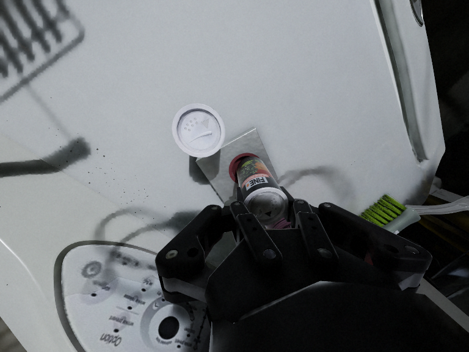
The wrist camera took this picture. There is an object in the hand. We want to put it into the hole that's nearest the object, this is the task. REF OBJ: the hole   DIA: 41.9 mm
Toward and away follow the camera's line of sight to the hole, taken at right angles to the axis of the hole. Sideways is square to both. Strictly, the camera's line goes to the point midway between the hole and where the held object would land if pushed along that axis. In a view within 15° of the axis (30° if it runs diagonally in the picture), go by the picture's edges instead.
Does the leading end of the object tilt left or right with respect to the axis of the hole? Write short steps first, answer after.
Leading end at (250, 170)
50 mm back along its center line: (257, 187)
If it were straight, that would be at (259, 187)
The difference has a component of 1.4 px left
At about 0.89 px/mm, that's 1.4 / 0.89 = 1.6 mm
Its tail end leans asin(1.6 / 50) = 2° that way, so its leading end points right
Final answer: Right
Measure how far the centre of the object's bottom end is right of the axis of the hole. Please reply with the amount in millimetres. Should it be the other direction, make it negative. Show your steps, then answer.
Leading end at (250, 170), hole at (246, 169)
Gap along the axis ≈ 2.6 mm
Pushed straight in, it lands at (250, 169)
Its miss has a component of 4.1 px right
Scale that way ≈ 0.69 px/mm
Offset = 4.1 / 0.69 = 5.9 mm
Final answer: 5.9
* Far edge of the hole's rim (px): (251, 181)
